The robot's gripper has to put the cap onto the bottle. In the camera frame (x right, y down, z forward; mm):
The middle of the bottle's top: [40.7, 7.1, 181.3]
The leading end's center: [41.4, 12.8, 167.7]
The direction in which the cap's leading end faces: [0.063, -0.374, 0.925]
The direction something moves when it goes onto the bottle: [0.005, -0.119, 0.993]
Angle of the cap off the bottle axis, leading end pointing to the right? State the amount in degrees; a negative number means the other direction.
3.3

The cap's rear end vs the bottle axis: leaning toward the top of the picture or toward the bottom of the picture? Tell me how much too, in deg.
15.1° down

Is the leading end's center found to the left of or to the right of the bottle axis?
right

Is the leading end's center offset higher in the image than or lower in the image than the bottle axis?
lower
